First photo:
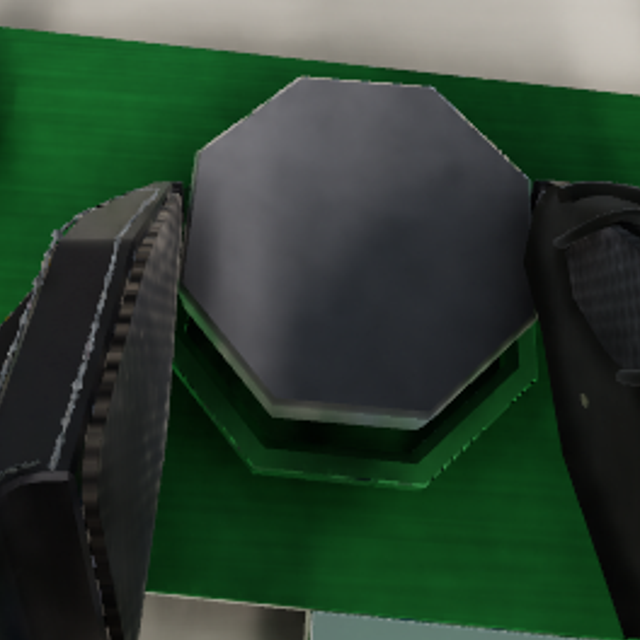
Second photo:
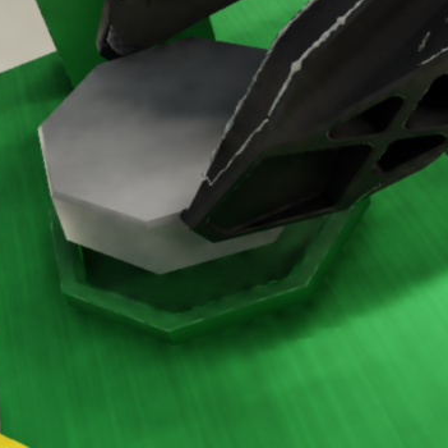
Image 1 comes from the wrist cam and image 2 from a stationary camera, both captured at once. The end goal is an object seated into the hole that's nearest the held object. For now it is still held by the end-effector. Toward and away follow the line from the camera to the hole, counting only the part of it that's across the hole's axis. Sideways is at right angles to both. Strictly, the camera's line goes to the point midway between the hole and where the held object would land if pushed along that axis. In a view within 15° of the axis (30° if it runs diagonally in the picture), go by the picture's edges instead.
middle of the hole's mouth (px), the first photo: [348, 281]
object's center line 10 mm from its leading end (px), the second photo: [173, 128]

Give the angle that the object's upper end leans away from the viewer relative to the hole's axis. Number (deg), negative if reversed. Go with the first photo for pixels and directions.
-5

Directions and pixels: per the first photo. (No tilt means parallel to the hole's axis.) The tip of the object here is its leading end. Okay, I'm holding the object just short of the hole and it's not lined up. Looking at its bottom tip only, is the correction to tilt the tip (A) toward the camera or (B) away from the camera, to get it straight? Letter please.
A
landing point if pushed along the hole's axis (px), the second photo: [193, 202]
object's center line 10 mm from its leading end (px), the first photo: [358, 234]
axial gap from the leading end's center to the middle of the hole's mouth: 7 mm
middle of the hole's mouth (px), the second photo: [195, 199]
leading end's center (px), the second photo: [182, 172]
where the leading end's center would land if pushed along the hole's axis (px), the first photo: [344, 277]
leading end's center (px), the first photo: [351, 258]
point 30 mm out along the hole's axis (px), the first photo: [382, 188]
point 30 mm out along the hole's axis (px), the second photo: [148, 64]
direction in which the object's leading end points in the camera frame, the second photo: [0.27, 0.69, 0.67]

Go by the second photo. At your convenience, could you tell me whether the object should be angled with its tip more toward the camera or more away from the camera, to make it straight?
Toward

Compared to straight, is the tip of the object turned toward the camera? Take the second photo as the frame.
No

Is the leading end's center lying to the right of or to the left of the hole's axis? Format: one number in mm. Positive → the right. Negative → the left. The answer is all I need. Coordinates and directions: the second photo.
-1

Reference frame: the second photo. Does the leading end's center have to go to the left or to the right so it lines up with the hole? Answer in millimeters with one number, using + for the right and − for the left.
+1
